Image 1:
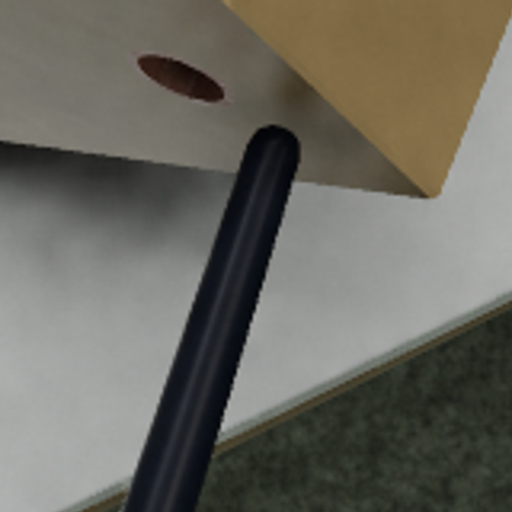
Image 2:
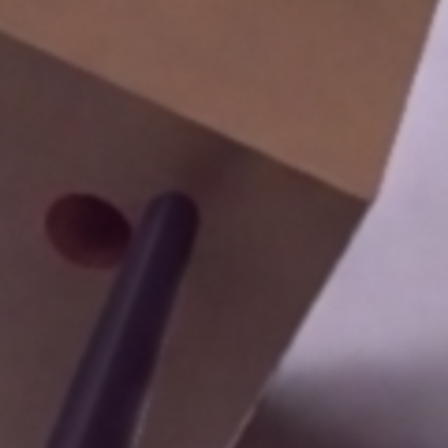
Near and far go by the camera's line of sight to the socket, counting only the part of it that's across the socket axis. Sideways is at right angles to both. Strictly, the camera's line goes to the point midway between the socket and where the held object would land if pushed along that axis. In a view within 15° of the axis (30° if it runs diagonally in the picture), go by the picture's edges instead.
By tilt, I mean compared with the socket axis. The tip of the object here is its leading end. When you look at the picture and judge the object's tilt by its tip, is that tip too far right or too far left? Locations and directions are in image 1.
The tip is too far left.

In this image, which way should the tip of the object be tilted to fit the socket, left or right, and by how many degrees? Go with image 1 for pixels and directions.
Right, 5 degrees

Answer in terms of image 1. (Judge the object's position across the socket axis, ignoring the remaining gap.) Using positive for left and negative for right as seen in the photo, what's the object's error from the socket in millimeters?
-8.7 mm

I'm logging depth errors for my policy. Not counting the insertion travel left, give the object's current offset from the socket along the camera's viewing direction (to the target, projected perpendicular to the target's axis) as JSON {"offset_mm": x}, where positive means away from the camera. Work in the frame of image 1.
{"offset_mm": -0.8}

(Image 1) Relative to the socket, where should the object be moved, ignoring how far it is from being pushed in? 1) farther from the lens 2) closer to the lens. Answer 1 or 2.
1

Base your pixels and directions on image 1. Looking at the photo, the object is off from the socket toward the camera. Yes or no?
Yes
